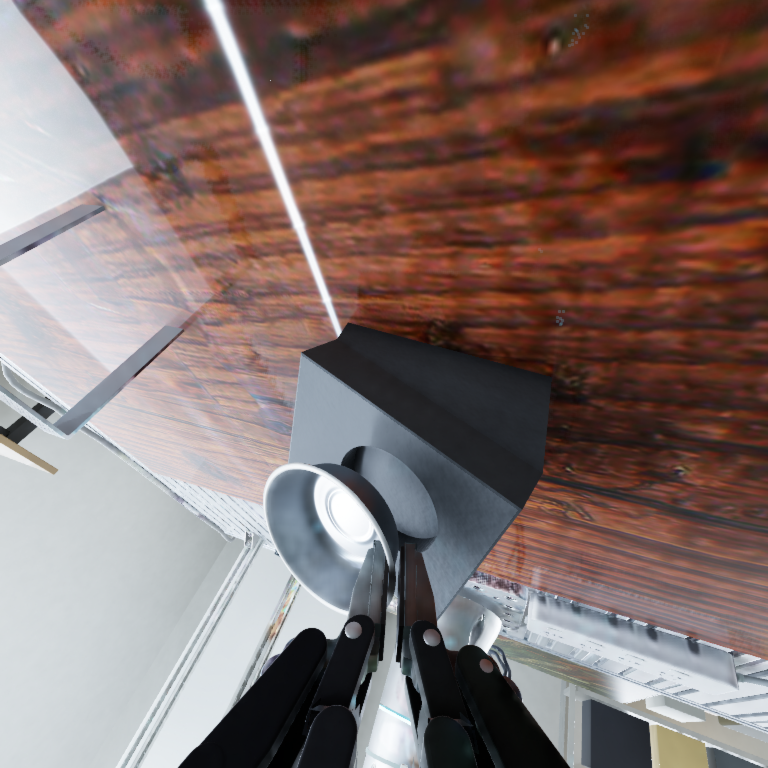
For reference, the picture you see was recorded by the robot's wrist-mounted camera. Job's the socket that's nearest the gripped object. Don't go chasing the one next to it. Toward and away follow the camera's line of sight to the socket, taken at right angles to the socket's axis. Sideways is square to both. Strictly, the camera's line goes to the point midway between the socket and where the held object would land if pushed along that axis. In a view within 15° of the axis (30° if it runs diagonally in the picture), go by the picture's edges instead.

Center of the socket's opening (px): (384, 500)
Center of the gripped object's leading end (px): (350, 514)
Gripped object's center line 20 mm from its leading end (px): (323, 540)
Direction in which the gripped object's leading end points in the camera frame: [0.54, -0.28, 0.79]
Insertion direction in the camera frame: [0.61, -0.35, 0.72]
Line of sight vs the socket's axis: 55°
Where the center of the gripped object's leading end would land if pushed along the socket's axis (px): (385, 483)

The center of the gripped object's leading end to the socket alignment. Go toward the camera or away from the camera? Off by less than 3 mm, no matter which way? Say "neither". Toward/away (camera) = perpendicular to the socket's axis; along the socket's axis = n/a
Away

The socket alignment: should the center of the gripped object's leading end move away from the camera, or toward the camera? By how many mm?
Away, 10.7 mm

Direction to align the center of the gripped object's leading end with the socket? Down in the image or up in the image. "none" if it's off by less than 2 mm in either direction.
Down

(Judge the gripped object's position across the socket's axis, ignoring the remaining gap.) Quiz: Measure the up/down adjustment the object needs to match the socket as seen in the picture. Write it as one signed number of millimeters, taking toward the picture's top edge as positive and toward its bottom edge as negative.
-6.2 mm

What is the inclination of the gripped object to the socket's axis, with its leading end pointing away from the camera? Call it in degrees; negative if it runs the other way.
+7

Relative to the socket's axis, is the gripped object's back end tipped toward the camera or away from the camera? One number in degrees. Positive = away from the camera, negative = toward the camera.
-7
